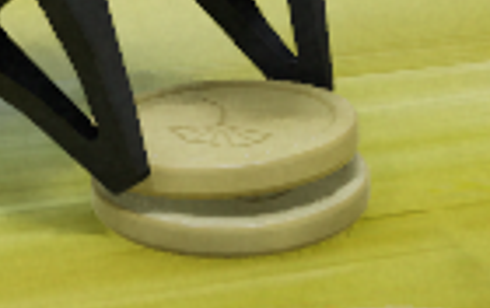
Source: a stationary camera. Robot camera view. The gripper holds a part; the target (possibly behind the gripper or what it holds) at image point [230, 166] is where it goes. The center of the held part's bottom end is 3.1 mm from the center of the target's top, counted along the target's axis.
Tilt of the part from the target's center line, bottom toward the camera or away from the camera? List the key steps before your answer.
If it were straight, the part would be seen about 68° from end-on
It's seen about 70° from end-on
Its top leans 70 - 68 = 2° away from the camera, so its bottom points toward the camera
So: toward
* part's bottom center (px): (221, 149)
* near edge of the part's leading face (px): (222, 201)
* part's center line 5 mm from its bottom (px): (220, 132)
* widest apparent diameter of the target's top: 277 px
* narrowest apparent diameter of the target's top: 109 px
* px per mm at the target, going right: 3.6
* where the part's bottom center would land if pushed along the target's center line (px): (222, 159)
